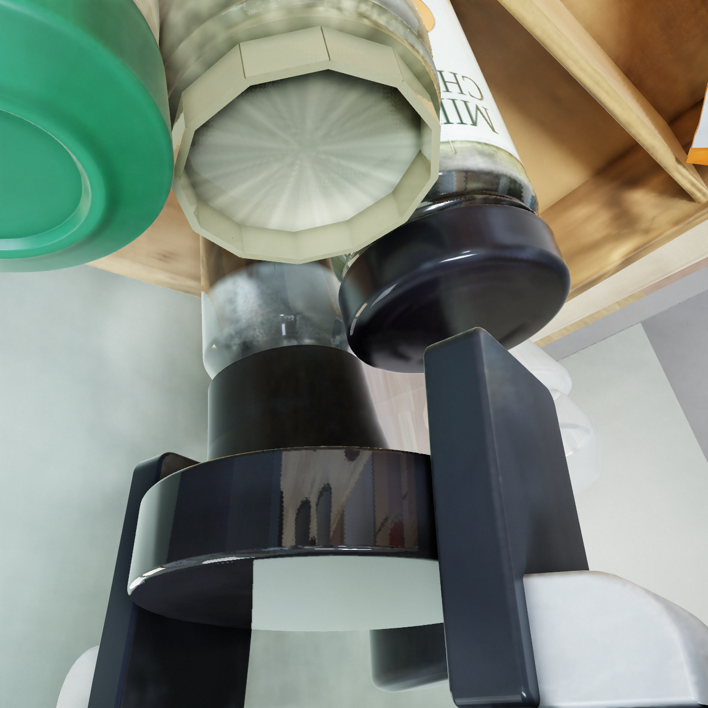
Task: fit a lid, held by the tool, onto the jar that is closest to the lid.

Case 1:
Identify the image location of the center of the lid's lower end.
[329, 517]
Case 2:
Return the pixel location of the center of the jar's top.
[311, 181]
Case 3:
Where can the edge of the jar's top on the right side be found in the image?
[443, 156]
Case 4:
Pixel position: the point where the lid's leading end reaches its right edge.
[513, 510]
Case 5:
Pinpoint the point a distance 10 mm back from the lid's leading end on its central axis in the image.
[329, 594]
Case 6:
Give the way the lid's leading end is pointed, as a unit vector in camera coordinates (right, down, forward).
[-0.02, -0.85, 0.53]
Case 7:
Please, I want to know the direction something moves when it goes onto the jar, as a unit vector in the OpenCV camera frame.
[-0.19, -0.87, 0.46]
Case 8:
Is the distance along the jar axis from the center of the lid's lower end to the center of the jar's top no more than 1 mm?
No
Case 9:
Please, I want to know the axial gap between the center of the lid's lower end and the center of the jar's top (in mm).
51.0 mm
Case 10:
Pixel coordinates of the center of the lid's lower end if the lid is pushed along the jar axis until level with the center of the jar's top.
[278, 228]
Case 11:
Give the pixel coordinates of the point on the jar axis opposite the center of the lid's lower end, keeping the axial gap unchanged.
[378, 487]
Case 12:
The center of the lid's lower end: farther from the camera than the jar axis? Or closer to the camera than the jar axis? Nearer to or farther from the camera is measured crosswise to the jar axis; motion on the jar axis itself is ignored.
Farther
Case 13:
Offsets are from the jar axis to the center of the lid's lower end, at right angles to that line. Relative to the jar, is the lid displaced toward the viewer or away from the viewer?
Away from the viewer
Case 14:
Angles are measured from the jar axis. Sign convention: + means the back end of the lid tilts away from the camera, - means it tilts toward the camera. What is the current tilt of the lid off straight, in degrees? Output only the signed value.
-4.3
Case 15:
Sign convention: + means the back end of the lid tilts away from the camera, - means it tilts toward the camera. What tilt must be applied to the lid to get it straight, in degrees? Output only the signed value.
+4.3
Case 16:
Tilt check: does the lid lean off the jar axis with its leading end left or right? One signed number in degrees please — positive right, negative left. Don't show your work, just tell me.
10.0
